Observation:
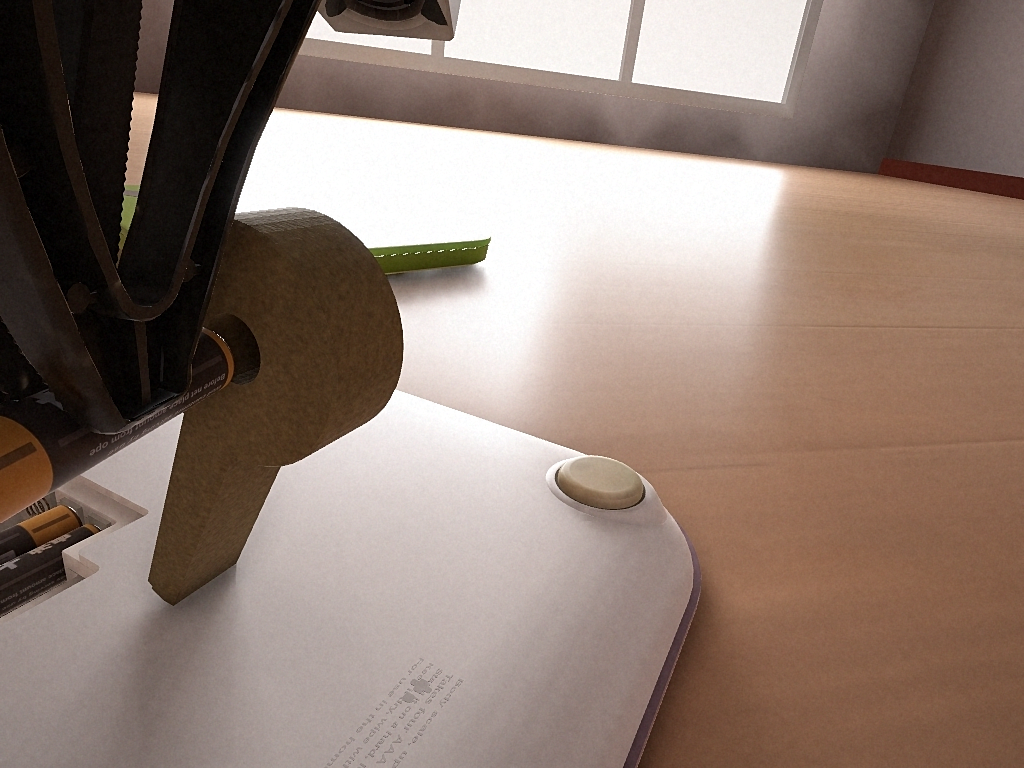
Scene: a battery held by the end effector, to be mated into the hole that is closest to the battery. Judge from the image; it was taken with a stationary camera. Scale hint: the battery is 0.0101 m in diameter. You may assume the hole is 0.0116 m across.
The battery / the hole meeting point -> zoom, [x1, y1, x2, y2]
[0, 140, 430, 570]
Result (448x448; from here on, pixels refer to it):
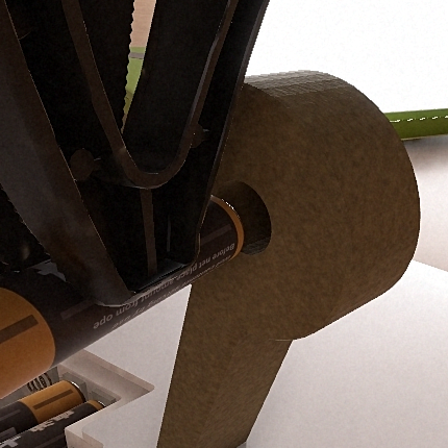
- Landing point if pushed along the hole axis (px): (243, 217)
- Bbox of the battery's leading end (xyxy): [183, 192, 247, 259]
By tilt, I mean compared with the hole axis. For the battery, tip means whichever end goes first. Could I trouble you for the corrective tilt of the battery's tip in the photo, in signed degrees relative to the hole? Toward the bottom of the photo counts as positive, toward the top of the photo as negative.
+6°
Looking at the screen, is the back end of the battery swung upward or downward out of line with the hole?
downward
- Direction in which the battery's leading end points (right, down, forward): [0.20, -0.36, 0.91]
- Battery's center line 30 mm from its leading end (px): (33, 320)
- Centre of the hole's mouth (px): (242, 218)
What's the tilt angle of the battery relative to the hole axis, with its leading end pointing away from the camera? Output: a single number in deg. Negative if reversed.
13
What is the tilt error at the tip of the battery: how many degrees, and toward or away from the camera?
13° away from the camera
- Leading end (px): (215, 226)
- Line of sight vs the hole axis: 52°
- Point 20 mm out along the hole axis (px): (114, 260)
